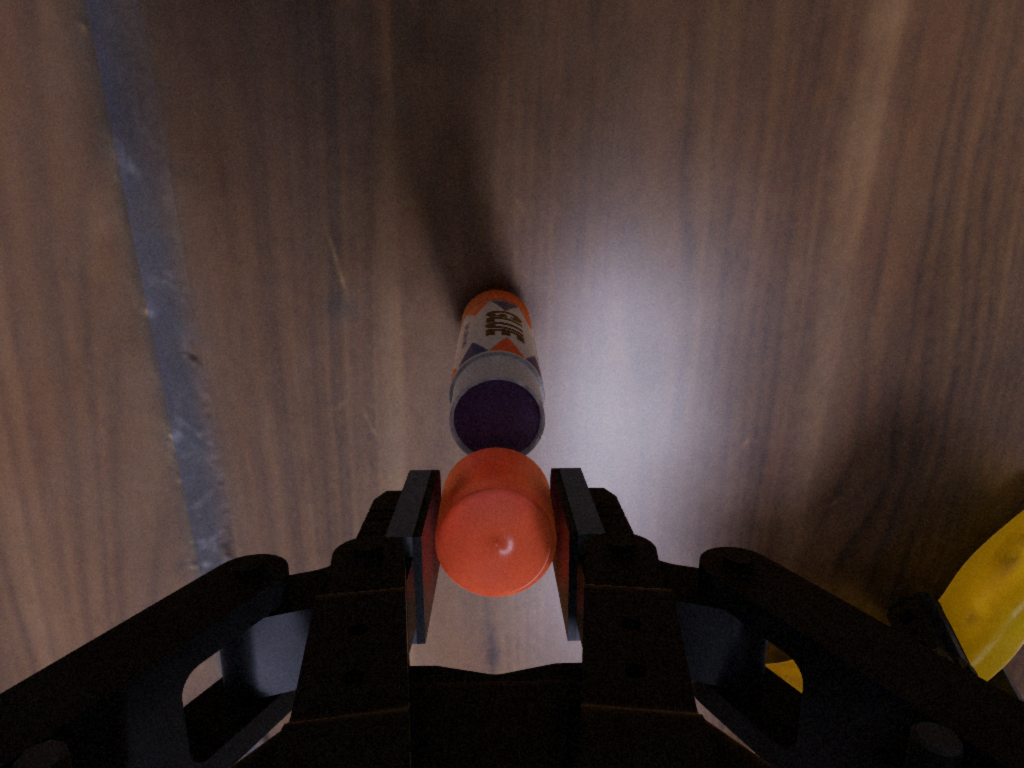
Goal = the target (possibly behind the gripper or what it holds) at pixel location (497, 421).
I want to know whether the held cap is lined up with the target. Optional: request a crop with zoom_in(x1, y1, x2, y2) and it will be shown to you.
zoom_in(290, 340, 640, 690)
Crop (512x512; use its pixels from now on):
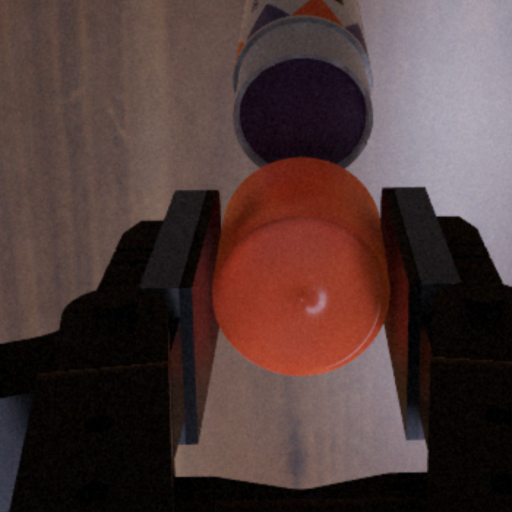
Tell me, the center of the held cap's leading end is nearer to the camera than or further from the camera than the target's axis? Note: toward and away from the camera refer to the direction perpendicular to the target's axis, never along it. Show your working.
Leading end at x=301, y=232, target at x=303, y=119
Gap along the axis ≈ 12.0 mm
Pushed straight on, it lands at x=301, y=198
Its miss has a component of 79.4 px further from the camera
Scale that way ≈ 5.02 px/mm
Offset = 79.4 / 5.02 = 15.8 mm
Final answer: Further
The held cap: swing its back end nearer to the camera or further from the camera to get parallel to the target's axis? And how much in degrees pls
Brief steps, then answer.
If it were straight, the held cap would be seen about 30° from end-on
It's seen about 22° from end-on
Its back end leans 30 - 22 = 8° nearer to the camera, so its leading end points further from the camera
Final answer: Further, 8°
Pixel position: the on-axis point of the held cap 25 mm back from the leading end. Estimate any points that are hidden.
x=301, y=298
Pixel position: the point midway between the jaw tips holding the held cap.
x=301, y=262
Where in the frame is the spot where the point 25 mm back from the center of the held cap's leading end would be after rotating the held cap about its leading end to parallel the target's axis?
x=302, y=320
